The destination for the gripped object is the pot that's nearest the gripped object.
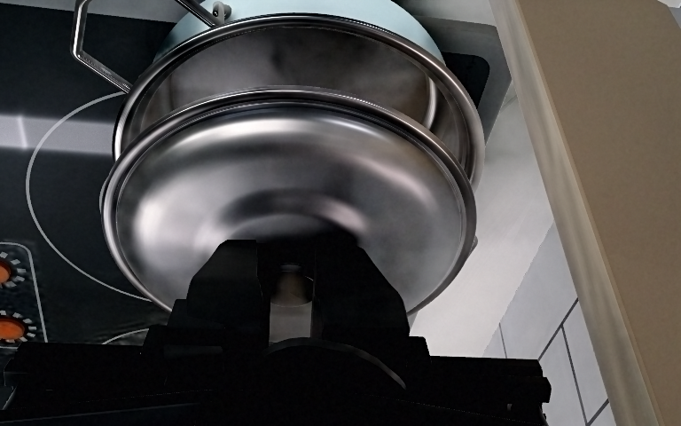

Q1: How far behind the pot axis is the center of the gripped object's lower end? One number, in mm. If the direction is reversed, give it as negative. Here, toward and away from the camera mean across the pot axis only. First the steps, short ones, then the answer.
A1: Leading end at [291, 233], pot at [300, 173]
Gap along the axis ≈ 25.1 mm
Pushed straight in, it lands at [291, 162]
Its miss has a component of 10.8 px toward the viewer
Scale that way ≈ 2.68 px/mm
Offset = 10.8 / 2.68 = 4.0 mm
Answer: -4.0
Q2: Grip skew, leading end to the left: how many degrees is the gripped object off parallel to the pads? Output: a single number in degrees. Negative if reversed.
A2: 1
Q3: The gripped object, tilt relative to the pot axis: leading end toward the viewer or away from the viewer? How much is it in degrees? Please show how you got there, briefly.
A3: Leading end at [291, 233]
10 mm back along its center line: [290, 264]
If it were straight, that would be at [290, 264]
The difference has a component of 0.6 px toward the viewer
At about 2.67 px/mm, that's 0.6 / 2.67 = 0.2 mm
Its back end leans asin(0.2 / 10) = 1° that way, so its leading end points away from the viewer
Answer: away, 1 deg
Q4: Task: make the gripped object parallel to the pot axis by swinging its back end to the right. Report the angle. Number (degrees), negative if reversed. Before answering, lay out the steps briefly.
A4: Leading end at [291, 233]
10 mm back along its center line: [290, 264]
If it were straight, that would be at [290, 264]
The difference has a component of 0.6 px to the left
At about 4.22 px/mm, that's 0.6 / 4.22 = 0.1 mm
Its back end leans asin(0.1 / 10) = 1° that way, so its leading end points to the right
Answer: 1
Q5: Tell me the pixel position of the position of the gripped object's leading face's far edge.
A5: [291, 340]
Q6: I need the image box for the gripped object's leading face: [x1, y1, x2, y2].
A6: [101, 83, 475, 340]
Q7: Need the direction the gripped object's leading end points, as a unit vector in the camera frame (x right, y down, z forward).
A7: [-0.02, -0.72, 0.70]
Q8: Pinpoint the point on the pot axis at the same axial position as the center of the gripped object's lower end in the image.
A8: [300, 244]
